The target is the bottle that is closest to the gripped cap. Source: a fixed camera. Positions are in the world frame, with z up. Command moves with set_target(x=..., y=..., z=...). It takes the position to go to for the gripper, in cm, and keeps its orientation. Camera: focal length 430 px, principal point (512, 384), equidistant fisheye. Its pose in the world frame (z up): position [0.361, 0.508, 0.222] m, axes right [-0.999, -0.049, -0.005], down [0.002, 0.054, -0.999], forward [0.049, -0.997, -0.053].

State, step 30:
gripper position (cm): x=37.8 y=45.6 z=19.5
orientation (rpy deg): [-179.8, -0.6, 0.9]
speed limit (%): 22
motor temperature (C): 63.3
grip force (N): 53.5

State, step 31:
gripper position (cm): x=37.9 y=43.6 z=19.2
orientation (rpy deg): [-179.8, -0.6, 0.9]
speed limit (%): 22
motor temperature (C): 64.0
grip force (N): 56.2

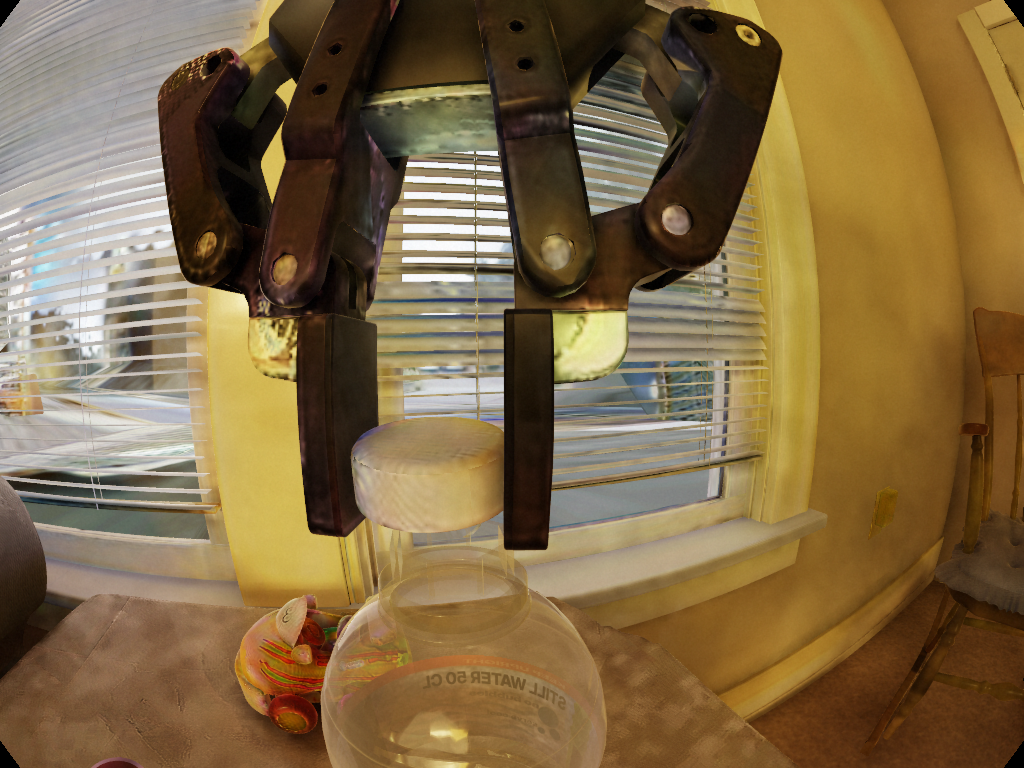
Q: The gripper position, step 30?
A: x=37.8 y=45.6 z=19.5
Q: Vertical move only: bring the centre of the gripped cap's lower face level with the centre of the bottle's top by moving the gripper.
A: set_target(x=37.9, y=43.6, z=18.4)
